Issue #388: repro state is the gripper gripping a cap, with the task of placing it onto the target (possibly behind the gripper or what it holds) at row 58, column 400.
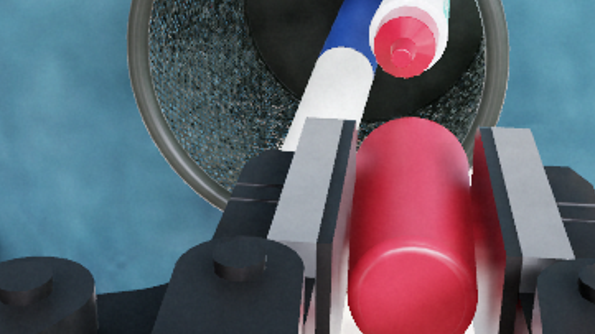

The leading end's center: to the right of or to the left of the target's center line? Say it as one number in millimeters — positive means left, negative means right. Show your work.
Leading end at (410, 172), target at (400, 58)
Gap along the axis ≈ 34.6 mm
Pushed straight on, it lands at (426, 114)
Its miss has a component of 27.1 px right
Scale that way ≈ 5.36 px/mm
Offset = 27.1 / 5.36 = 5.1 mm
Answer: -5.1

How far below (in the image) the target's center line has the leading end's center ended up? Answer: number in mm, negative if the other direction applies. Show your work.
Leading end at (410, 172), target at (400, 58)
Gap along the axis ≈ 34.6 mm
Pushed straight on, it lands at (426, 114)
Its miss has a component of 54.9 px toward the bottom of the picture
Scale that way ≈ 5.19 px/mm
Offset = 54.9 / 5.19 = 10.6 mm
Answer: 10.6

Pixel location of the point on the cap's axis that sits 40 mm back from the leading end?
(411, 287)

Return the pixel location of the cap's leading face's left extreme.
(353, 170)

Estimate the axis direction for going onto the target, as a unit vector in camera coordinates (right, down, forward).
[0.18, -0.25, 0.95]

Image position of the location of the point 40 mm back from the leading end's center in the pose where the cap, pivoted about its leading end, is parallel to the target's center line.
(380, 282)

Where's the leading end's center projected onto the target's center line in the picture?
(379, 103)

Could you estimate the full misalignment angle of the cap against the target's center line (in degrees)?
5 degrees
